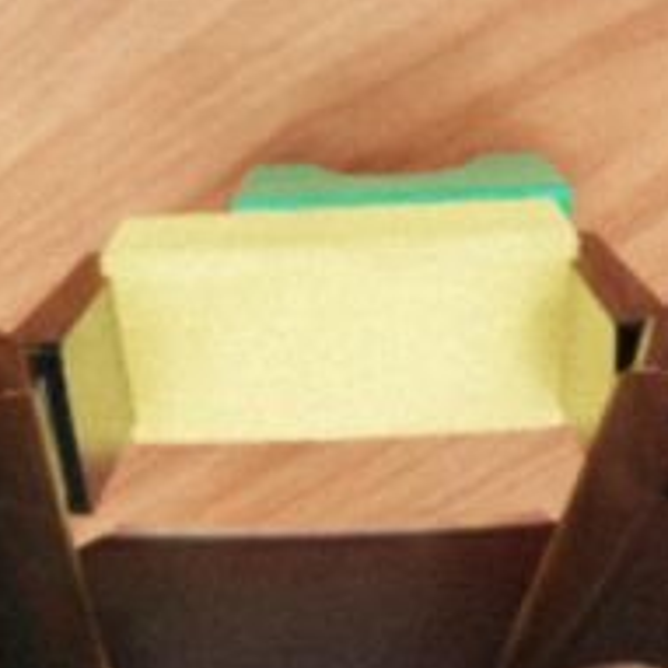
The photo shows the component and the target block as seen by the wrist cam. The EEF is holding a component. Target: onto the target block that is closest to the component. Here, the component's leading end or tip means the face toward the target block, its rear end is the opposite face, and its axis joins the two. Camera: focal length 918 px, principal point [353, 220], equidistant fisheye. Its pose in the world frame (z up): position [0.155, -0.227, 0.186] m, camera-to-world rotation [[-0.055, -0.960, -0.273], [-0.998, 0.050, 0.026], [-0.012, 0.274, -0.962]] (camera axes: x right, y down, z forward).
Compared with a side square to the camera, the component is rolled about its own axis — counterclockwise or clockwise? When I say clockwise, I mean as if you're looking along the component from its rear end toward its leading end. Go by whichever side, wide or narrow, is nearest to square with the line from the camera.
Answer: counterclockwise
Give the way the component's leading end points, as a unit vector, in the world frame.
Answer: [0.10, 0.01, -0.99]
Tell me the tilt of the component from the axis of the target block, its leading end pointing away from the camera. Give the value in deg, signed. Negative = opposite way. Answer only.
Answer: -6
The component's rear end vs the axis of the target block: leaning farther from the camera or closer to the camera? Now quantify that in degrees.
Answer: 6° farther
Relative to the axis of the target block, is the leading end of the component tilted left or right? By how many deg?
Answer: 1° left
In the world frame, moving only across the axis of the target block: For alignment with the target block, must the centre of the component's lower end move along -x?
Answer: yes
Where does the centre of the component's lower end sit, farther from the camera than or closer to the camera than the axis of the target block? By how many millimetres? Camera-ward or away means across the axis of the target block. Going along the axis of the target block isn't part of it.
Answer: 8.0 mm closer
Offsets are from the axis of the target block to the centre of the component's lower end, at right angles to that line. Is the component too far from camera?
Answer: No
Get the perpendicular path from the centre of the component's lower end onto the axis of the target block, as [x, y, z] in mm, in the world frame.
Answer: [-8.1, -10.0, 0.0]
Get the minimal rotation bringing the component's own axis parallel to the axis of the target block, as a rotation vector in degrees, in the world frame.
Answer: [-1, 6, 0]
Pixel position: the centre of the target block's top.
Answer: [404, 272]
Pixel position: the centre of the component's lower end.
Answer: [342, 299]
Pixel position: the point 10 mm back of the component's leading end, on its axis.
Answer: [341, 332]
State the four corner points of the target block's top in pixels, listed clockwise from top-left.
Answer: [227, 201], [573, 184], [570, 338], [243, 354]
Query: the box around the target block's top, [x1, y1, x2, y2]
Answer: [227, 184, 573, 354]
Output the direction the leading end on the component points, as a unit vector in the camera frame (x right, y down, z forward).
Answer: [0.00, -0.37, 0.93]
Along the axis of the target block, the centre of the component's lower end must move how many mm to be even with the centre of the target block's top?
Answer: 33.3 mm
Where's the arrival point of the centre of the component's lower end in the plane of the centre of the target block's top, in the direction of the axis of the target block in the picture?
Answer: [346, 232]
